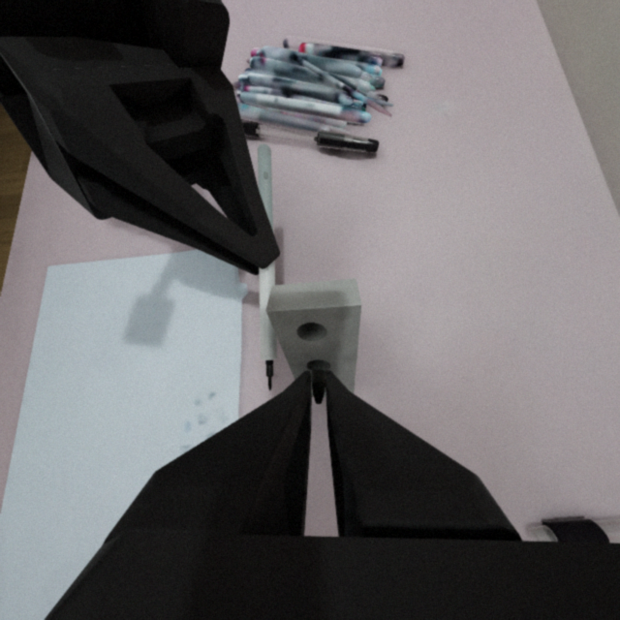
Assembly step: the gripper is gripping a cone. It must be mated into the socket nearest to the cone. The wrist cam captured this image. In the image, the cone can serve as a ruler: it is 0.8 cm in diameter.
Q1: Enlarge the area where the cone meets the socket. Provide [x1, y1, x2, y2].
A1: [260, 320, 360, 420]
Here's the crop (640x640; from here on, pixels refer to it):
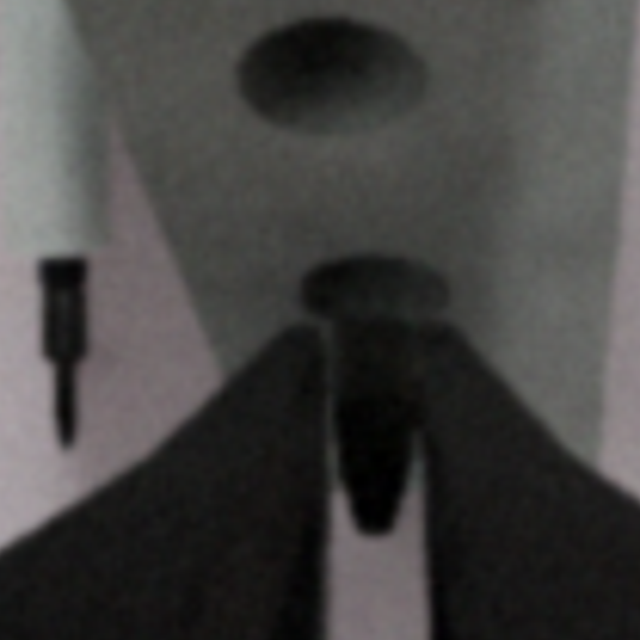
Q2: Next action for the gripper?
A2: Tilt the cone's back end 4.7 degrees toward the viewer, pivoting on its leading end. Shift the cone 5.2 mm toward the viewer. Then guide it straight in.
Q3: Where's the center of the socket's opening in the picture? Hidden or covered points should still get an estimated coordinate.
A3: (374, 294)
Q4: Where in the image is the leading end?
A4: (374, 332)
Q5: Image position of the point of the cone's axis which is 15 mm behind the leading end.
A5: (375, 517)
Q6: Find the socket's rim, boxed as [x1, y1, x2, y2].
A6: [298, 255, 451, 329]
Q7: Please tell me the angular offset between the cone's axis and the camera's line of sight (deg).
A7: 68.5 degrees
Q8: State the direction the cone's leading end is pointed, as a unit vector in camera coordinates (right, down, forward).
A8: [0.02, -0.78, 0.63]
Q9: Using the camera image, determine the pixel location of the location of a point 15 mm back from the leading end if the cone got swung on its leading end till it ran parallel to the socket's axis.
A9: (374, 512)
